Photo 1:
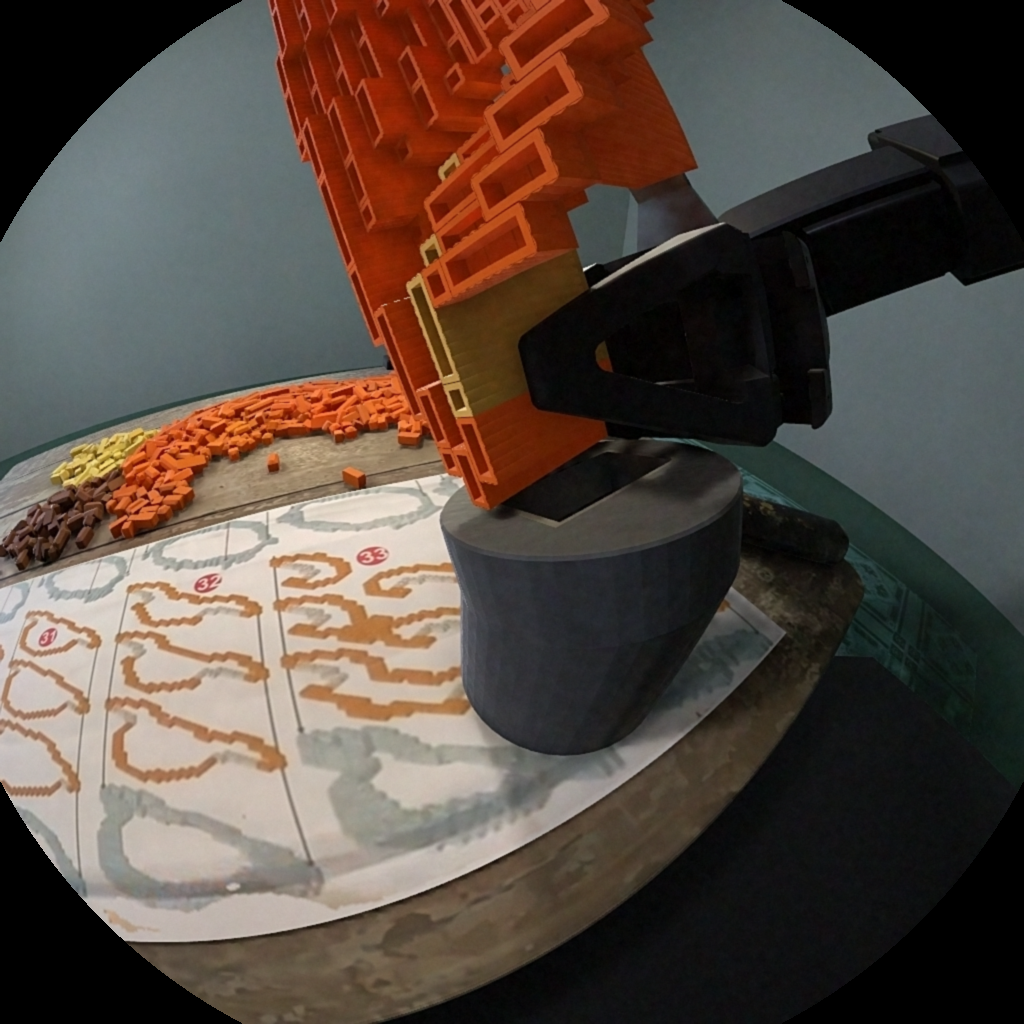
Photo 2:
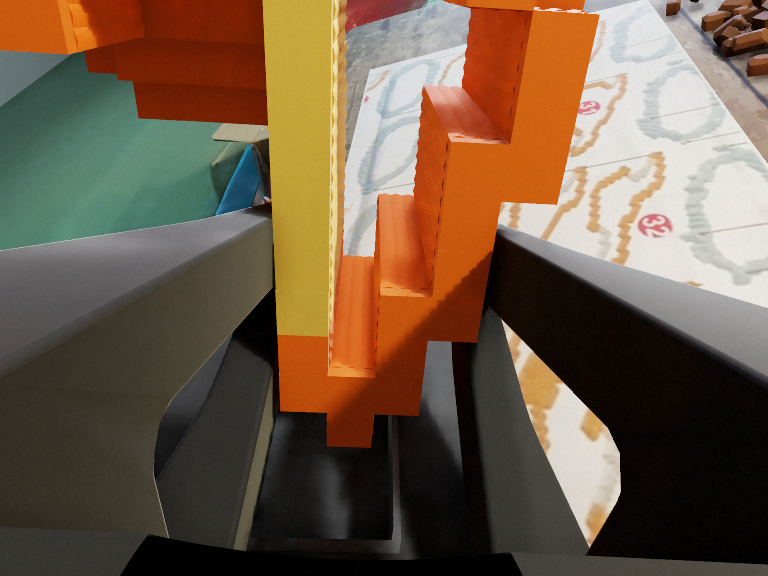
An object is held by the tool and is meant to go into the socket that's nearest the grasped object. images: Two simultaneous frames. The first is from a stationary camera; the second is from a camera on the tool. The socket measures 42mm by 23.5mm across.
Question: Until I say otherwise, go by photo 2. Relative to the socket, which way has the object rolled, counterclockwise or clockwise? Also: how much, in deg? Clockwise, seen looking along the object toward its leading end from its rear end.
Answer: 0 deg

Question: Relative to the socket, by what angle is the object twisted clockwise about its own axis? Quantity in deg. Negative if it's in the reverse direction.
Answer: 0

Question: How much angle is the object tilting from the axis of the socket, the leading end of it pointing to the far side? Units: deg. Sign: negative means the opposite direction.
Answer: -7

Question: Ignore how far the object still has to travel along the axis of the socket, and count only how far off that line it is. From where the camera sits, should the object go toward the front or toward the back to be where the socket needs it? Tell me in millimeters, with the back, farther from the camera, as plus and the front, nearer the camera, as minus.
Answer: -9 mm

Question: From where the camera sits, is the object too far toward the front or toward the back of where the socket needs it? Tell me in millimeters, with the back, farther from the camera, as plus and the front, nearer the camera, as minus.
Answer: +9 mm

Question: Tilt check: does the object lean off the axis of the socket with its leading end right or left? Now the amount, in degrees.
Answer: 1 deg left

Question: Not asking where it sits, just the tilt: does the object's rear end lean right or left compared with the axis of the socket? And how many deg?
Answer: 1 deg right

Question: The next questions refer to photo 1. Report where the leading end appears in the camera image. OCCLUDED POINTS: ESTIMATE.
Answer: (546, 468)

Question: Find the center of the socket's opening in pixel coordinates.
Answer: (588, 479)

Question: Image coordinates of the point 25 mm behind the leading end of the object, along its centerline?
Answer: (514, 367)

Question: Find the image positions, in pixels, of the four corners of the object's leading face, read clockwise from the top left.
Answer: (473, 505), (588, 435), (608, 437), (491, 511)

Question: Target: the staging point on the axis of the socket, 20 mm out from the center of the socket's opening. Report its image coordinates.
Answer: (575, 399)

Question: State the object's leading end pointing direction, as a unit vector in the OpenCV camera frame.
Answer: [0.31, 0.85, 0.42]

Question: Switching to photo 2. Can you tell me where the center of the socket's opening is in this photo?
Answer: (326, 425)

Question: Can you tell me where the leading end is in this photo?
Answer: (353, 369)

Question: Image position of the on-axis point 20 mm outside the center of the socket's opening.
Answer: (324, 343)

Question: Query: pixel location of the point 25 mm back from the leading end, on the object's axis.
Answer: (358, 248)

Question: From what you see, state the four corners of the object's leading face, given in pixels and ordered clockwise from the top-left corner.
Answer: (339, 313), (373, 314), (372, 449), (325, 447)

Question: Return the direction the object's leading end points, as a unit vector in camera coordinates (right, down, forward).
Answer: [-0.06, 0.87, 0.49]

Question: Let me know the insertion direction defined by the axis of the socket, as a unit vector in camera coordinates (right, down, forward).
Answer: [-0.05, 0.80, 0.59]

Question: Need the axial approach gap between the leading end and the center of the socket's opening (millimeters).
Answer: 5

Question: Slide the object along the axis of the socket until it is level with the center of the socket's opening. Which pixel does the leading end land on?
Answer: (352, 389)

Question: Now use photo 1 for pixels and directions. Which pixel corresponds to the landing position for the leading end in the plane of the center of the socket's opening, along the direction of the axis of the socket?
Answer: (550, 489)

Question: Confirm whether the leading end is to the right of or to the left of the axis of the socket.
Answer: Left

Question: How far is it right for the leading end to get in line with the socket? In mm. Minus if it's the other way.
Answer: 10
